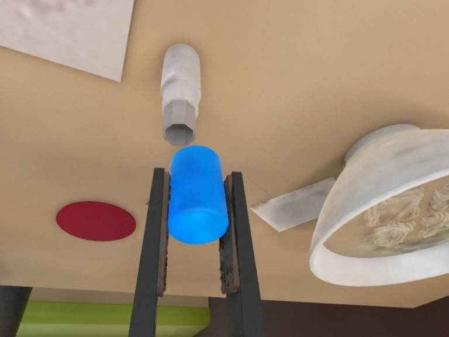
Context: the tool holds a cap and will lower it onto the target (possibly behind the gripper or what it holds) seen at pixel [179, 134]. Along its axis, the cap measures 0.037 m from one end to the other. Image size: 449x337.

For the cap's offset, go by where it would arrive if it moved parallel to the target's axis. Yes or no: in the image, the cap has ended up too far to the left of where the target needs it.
No
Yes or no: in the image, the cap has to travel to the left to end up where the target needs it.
Yes
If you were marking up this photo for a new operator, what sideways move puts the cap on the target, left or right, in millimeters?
Left, 8.6 mm
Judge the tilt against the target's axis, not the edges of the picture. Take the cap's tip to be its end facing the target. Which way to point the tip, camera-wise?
Toward the camera.
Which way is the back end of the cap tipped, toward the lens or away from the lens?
Toward the lens
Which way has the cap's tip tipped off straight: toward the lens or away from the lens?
Away from the lens, by 6°.
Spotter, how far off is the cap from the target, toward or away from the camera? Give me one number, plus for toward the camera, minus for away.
+4.0 mm
